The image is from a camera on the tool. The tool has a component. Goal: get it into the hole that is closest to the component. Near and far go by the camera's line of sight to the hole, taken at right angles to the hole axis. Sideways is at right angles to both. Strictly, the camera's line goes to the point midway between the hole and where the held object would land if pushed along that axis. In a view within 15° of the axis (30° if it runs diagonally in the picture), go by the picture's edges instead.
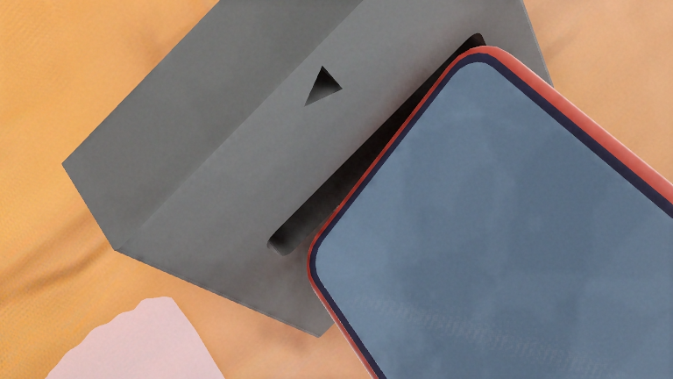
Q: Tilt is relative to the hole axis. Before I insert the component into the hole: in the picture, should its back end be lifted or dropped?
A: Lifted
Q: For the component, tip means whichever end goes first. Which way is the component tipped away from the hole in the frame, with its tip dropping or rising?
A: rising
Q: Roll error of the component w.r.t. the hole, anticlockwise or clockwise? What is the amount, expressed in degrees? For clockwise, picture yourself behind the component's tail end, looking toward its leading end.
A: 16.2° anticlockwise
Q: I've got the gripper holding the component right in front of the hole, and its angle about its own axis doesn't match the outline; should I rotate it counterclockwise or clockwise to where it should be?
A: Rotate it 16.2° clockwise.
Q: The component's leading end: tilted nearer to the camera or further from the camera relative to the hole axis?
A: Further
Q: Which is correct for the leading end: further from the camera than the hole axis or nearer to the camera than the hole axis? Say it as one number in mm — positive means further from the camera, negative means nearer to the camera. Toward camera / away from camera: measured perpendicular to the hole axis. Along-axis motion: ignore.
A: -2
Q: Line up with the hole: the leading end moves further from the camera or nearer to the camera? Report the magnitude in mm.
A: 2 mm further
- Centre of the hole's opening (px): (378, 147)
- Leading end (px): (388, 156)
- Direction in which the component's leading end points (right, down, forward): [-0.49, -0.63, 0.61]
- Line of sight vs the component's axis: 53.4°
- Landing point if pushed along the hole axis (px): (375, 143)
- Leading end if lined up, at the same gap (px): (390, 159)
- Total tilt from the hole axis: 5.5°
